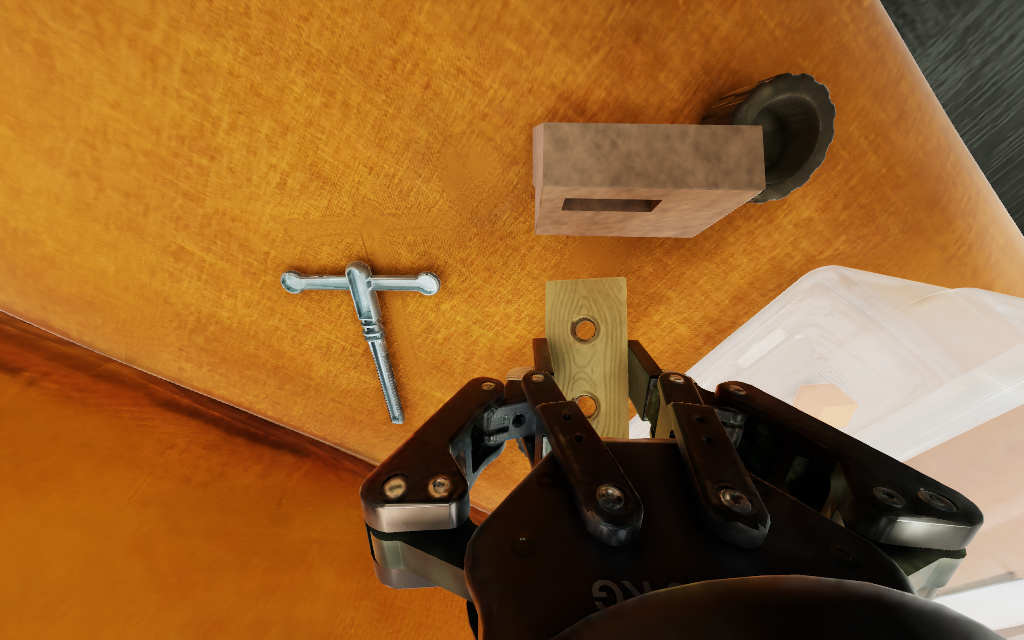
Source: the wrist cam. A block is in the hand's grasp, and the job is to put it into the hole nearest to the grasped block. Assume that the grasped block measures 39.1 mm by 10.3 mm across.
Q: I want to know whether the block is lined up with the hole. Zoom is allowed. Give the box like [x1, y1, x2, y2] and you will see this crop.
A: [430, 160, 740, 470]
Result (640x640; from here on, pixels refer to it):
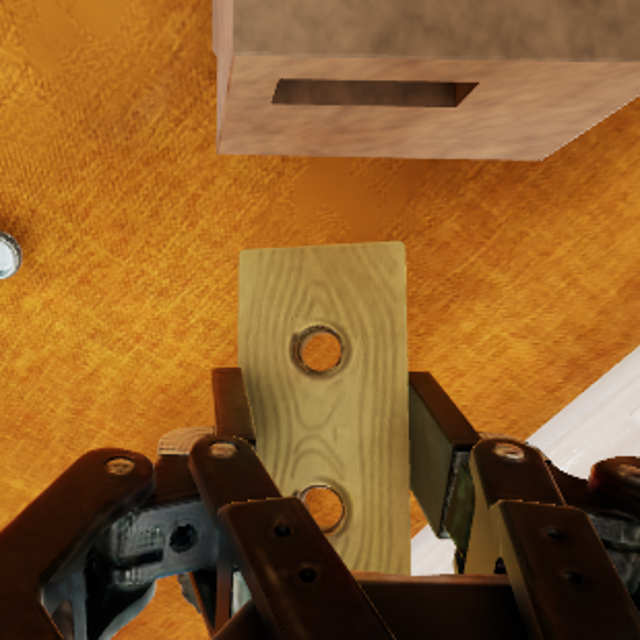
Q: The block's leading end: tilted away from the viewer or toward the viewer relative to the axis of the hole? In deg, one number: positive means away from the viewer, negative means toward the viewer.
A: 1
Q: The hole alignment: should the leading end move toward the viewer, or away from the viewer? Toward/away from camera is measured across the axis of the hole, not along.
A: Toward
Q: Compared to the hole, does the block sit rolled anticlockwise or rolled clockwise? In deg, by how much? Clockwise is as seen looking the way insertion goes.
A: Anticlockwise, 18 degrees
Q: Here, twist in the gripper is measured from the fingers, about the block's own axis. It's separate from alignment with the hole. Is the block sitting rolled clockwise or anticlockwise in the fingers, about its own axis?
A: Anticlockwise
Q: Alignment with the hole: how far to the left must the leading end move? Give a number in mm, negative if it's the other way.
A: -11
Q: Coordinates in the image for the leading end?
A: [321, 249]
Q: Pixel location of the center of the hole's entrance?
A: [370, 93]
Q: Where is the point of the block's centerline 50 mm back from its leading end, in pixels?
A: [321, 456]
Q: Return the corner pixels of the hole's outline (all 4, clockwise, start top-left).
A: [278, 78], [480, 82], [456, 107], [270, 104]
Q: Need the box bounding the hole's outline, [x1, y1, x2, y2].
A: [270, 78, 480, 107]
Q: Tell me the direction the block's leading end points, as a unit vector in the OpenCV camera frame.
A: [0.02, -0.99, 0.12]
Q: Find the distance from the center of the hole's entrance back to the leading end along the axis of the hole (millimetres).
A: 28 mm
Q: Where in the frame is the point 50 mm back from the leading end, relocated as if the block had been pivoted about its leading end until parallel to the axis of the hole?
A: [320, 456]
